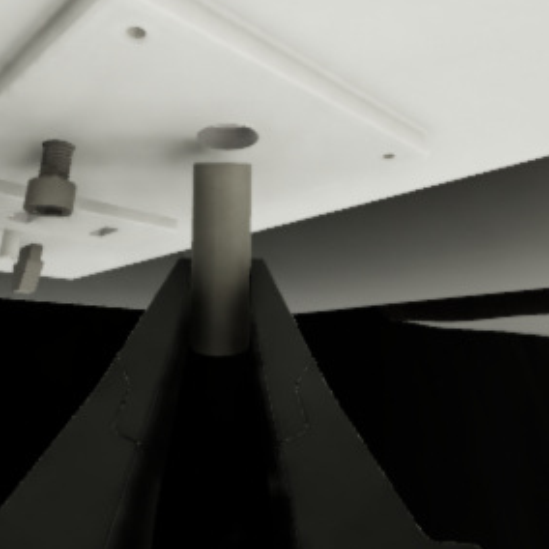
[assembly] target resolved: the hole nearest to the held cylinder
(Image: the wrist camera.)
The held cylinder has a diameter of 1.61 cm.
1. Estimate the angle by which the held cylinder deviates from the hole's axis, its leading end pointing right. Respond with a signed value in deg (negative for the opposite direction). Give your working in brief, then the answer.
Leading end at (222,163)
30 mm back along its center line: (220,273)
If it were straight, that would be at (221,274)
The difference has a component of 0.8 px left
At about 3.84 px/mm, that's 0.8 / 3.84 = 0.2 mm
Its back end leans asin(0.2 / 30) = 0° that way
Answer: 0

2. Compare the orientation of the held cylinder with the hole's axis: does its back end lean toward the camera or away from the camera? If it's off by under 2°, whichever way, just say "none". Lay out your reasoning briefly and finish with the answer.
If it were straight, the held cylinder would be seen about 68° from end-on
It's seen about 90° from end-on
Its back end leans 90 - 68 = 22° away from the camera, so its leading end points toward the camera
Answer: away

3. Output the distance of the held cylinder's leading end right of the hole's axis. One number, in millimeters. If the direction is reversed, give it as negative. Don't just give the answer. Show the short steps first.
Leading end at (222,163), hole at (227,138)
Gap along the axis ≈ 6.9 mm
Pushed straight in, it lands at (222,140)
Its miss has a component of 4.6 px left
Scale that way ≈ 3.56 px/mm
Offset = 4.6 / 3.56 = 1.3 mm
Answer: -1.3

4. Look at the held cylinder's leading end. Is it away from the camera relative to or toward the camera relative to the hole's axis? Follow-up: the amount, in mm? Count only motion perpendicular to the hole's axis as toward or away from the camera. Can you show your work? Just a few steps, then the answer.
Leading end at (222,163), hole at (227,138)
Gap along the axis ≈ 6.9 mm
Pushed straight in, it lands at (222,140)
Its miss has a component of 2.4 px away from the camera
Scale that way ≈ 1.48 px/mm
Offset = 2.4 / 1.48 = 1.6 mm
Answer: 1.6 mm away

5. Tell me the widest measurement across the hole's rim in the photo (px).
61

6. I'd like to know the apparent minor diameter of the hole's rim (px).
26

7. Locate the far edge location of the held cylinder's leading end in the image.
(222,163)

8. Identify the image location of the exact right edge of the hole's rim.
(258,138)

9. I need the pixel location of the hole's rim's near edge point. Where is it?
(227,124)

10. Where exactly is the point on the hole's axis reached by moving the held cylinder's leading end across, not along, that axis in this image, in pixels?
(227,160)
